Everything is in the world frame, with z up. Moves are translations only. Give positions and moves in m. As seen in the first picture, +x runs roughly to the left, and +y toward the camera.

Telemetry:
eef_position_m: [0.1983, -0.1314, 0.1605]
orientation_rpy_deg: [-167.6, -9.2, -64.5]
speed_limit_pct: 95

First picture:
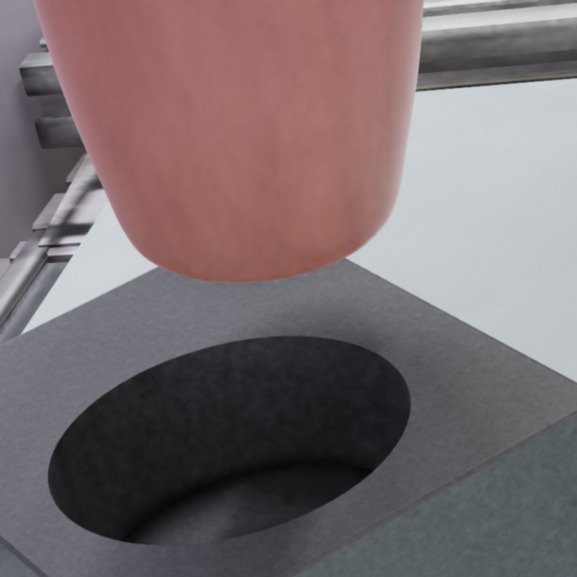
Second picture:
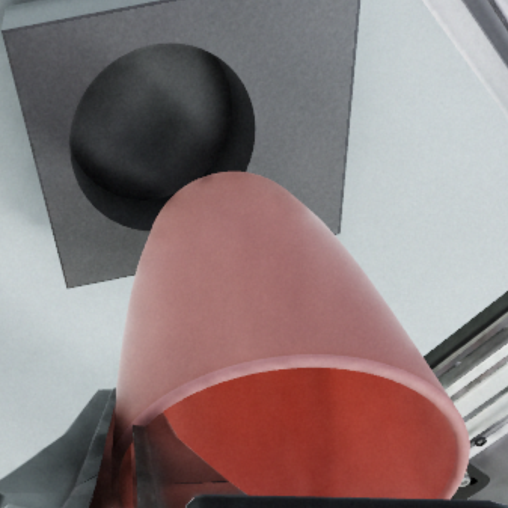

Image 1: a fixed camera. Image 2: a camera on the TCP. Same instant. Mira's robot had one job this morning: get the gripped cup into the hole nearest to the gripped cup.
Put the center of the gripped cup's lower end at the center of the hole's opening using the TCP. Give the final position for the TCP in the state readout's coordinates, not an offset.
[0.2118, -0.1061, 0.1265]
